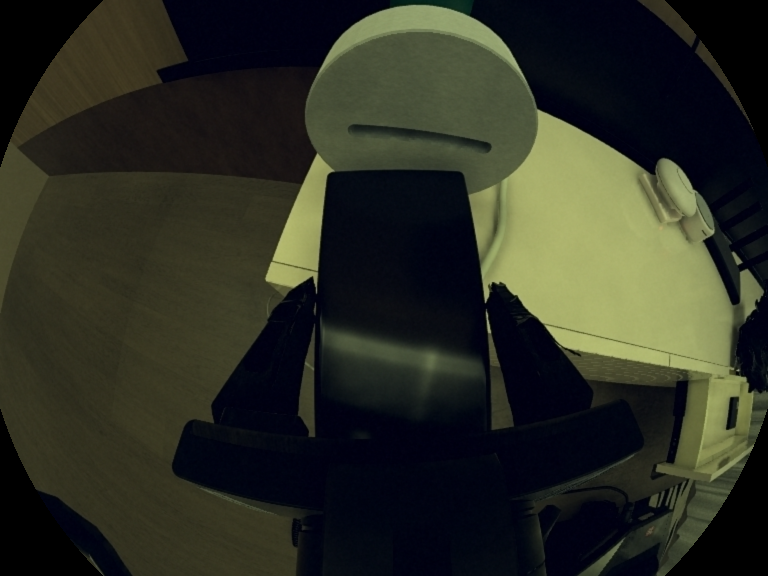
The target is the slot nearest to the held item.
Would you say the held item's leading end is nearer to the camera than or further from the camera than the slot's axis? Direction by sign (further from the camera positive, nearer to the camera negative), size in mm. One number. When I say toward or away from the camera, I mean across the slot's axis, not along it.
+17
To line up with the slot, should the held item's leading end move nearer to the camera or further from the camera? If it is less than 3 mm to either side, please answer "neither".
nearer
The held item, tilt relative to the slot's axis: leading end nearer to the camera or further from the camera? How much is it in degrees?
1° further
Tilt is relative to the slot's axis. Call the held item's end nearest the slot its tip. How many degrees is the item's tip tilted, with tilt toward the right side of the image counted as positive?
-6°
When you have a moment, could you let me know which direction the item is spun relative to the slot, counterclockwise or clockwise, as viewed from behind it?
Counterclockwise
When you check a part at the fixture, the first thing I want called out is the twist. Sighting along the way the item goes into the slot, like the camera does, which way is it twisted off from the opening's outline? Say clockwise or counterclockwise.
counterclockwise
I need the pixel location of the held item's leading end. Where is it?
(396, 171)
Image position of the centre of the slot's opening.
(421, 136)
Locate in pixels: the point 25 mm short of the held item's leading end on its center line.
(398, 208)
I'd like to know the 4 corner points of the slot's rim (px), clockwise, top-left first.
(347, 123), (494, 143), (488, 154), (348, 136)
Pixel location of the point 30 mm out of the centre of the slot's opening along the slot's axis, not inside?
(420, 179)
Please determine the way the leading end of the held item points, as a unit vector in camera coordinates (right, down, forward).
[-0.02, -0.96, 0.29]
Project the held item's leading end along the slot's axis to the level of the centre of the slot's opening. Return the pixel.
(397, 156)
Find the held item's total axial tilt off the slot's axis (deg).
6
